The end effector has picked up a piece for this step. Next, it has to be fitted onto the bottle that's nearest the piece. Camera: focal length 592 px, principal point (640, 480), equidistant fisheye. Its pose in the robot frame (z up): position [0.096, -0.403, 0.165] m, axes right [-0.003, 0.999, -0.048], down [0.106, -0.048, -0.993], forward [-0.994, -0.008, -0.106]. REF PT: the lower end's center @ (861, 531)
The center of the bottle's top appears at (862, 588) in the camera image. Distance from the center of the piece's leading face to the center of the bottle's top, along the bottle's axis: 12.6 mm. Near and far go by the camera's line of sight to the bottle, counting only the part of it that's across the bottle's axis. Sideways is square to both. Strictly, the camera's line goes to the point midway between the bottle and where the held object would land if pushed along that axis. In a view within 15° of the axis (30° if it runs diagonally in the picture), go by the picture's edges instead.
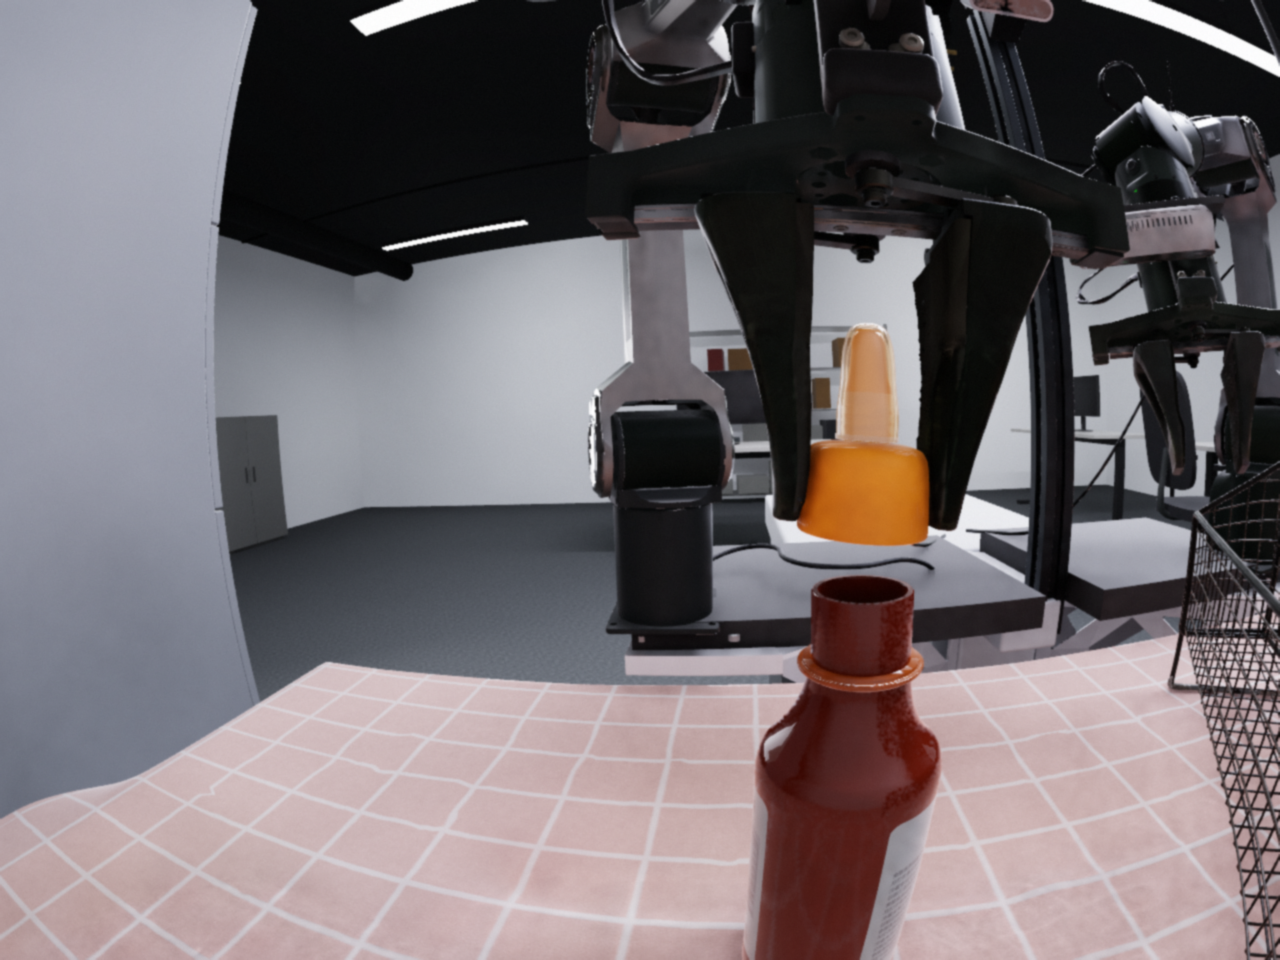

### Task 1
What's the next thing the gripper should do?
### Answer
Tilt the piece's top 5° to the left, pivoting on its lower end. Shift the piece 5.3 mm nearer to the camera. Then slide it straight on.
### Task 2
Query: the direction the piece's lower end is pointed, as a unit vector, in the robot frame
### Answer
[-0.01, -0.08, -1.00]
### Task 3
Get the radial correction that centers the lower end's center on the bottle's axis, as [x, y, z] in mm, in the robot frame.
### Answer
[5.1, -1.4, 0.0]
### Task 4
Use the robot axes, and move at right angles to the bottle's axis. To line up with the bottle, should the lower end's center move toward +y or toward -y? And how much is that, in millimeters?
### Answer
-y, 1.4 mm
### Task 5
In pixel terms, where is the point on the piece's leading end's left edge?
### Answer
(796, 526)
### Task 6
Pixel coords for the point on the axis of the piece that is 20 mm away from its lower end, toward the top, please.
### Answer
(868, 448)
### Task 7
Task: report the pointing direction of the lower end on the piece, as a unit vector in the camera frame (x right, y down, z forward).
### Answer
[-0.03, 0.99, 0.11]
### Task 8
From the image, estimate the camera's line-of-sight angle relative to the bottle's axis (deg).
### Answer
73°
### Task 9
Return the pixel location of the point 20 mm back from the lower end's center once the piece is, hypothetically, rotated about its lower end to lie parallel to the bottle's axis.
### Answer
(861, 448)
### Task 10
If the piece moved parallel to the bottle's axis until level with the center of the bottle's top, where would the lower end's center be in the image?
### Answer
(860, 582)
